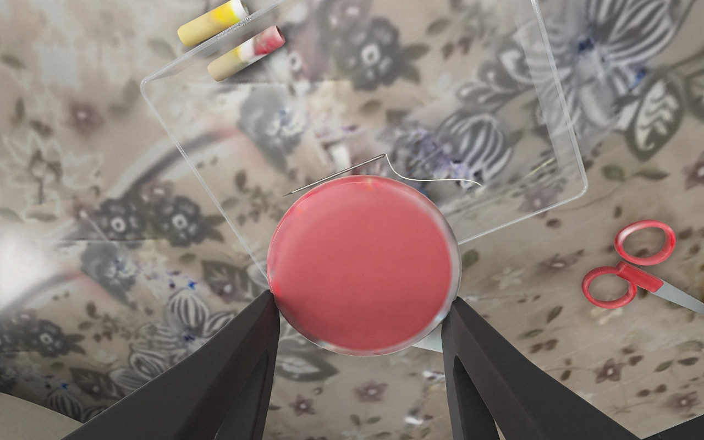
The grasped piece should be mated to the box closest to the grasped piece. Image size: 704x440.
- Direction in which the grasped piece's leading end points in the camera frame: [0.04, -0.30, 0.95]
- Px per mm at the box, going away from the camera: 3.5
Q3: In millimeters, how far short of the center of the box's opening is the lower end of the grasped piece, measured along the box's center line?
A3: Can't tell exactly from nearly end-on: roughly 17 to 30 mm. A side view would settle it.
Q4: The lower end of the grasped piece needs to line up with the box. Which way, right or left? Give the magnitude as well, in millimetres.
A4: 1 mm right
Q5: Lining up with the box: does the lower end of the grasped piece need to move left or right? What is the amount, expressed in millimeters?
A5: 1 mm right
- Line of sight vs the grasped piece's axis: 24°
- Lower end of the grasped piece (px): [363, 266]
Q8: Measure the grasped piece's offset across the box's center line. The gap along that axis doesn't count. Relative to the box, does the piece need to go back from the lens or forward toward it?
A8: Forward toward the lens, 26 mm.
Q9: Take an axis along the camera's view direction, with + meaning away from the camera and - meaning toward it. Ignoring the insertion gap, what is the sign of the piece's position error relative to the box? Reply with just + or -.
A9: +
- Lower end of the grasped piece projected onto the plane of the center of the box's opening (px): [364, 222]
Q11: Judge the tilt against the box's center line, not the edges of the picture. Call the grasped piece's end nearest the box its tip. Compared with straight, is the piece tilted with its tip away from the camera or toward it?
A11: It's tilted with its tip away from the camera.
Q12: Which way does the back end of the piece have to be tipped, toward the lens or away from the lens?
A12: Away from the lens
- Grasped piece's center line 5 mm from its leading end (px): [363, 274]
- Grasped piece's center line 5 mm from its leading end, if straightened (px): [363, 276]
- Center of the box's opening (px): [370, 140]
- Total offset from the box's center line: 26 mm
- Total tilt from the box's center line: 7°
